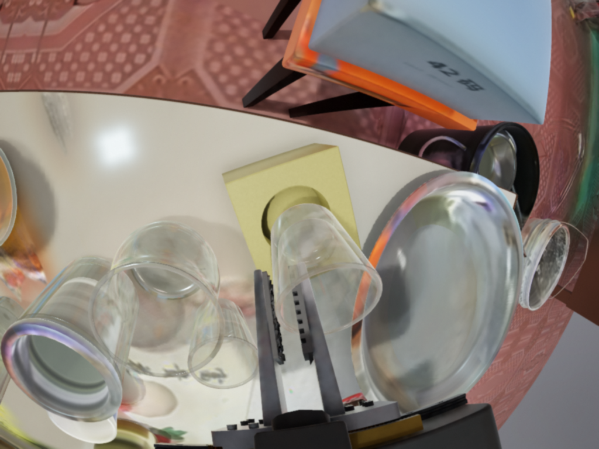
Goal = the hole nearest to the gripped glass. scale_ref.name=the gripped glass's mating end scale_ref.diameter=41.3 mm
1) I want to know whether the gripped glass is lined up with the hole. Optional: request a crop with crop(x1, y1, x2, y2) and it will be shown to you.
crop(220, 120, 430, 330)
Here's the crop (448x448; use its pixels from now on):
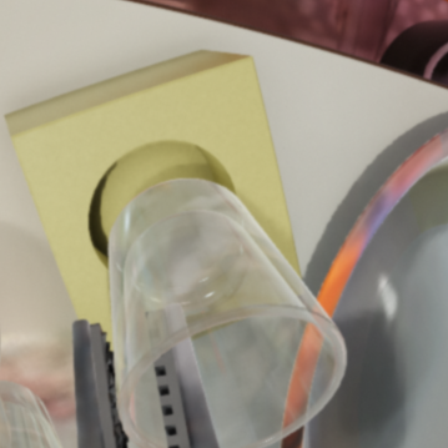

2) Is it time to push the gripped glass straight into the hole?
Not yet. Swing the gripped glass's tail end 4° to the right and 18° toward the top of the picture, pivoting on its leading end. Shift the gripped glass 1.5 mm to the left and 3.5 mm toward the top of the picture. Then push it straight in.
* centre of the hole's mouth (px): [165, 217]
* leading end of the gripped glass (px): [178, 236]
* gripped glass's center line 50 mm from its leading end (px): [231, 379]
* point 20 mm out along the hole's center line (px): [188, 240]
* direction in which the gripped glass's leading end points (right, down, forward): [-0.21, -0.58, 0.79]
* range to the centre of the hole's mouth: 17.2 cm
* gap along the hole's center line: 7.0 mm
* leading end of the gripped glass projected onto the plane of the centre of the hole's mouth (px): [170, 228]
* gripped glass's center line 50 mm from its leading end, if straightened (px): [256, 317]
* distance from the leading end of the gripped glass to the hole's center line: 3.8 mm
